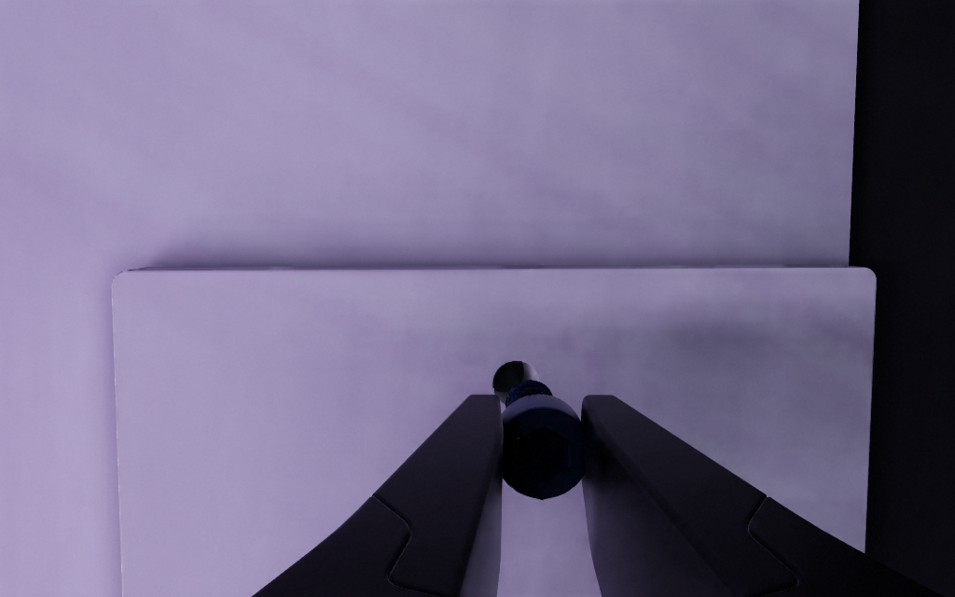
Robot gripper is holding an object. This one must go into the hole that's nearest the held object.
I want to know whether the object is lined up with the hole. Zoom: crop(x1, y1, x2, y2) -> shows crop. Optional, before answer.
crop(400, 290, 580, 470)
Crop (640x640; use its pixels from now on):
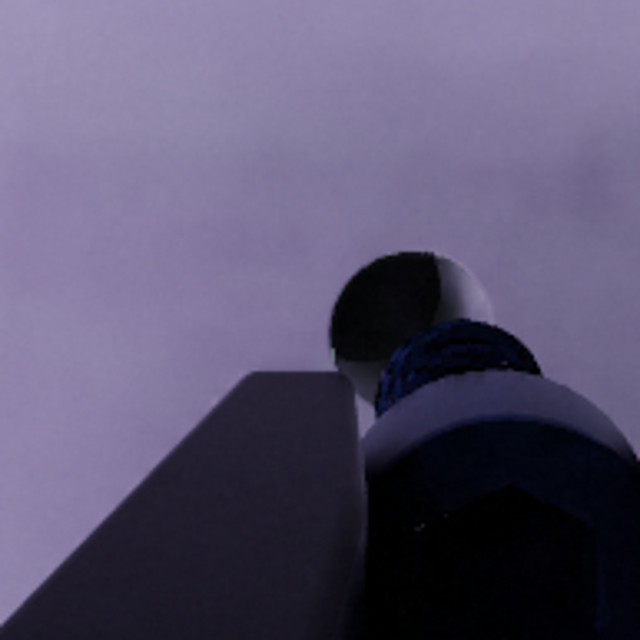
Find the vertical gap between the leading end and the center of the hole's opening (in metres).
0.0257 m
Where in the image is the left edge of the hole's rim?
(331, 334)
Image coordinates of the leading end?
(460, 401)
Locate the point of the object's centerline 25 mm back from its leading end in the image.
(502, 560)
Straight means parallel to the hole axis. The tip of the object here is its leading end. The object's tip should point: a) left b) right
a
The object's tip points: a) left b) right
b
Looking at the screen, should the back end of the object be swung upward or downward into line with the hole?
upward
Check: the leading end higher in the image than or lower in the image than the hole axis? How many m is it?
higher, 0.0016 m
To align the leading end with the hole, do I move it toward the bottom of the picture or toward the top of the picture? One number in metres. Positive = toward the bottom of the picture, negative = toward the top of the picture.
0.0016
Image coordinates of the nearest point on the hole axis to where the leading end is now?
(515, 434)
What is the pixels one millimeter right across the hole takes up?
17.9
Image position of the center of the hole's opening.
(411, 332)
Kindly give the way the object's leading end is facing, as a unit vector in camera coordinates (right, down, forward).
[0.00, -0.11, 0.99]
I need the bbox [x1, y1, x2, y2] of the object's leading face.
[375, 317, 546, 485]
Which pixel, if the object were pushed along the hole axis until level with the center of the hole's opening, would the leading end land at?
(364, 303)
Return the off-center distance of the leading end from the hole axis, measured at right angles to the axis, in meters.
0.0030 m
